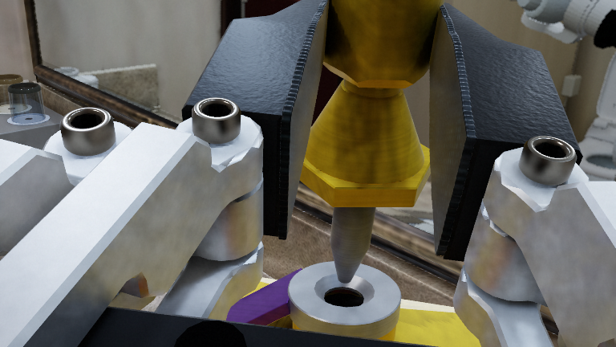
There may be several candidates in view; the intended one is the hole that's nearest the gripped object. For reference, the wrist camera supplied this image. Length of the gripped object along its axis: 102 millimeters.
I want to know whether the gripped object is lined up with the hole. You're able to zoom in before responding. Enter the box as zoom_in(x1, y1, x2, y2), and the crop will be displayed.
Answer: zoom_in(250, 137, 460, 347)
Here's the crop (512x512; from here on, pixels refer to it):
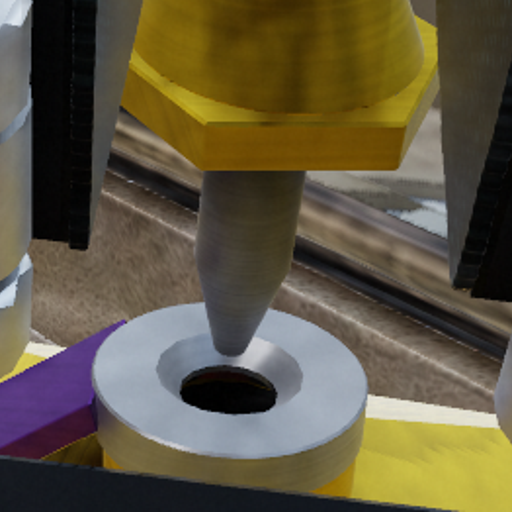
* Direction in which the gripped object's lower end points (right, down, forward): [-0.07, 0.85, 0.52]
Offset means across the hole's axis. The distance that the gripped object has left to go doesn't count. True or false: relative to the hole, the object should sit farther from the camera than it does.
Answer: True
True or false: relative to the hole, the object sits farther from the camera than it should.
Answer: False
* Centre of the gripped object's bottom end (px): (229, 345)
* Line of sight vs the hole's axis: 57°
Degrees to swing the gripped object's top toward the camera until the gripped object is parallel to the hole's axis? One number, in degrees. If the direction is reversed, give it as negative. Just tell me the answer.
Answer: -10
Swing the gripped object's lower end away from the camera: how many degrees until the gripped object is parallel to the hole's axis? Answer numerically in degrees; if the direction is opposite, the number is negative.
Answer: -10
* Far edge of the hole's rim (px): (231, 336)
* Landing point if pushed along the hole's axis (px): (227, 380)
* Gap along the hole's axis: 4.4 mm
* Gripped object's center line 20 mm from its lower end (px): (251, 192)
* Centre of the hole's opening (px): (229, 371)
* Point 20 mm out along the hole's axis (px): (240, 206)
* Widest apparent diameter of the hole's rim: 135 px
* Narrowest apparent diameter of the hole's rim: 74 px
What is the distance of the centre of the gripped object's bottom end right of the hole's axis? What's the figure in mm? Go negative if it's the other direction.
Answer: -0.1
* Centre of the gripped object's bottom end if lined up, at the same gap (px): (231, 337)
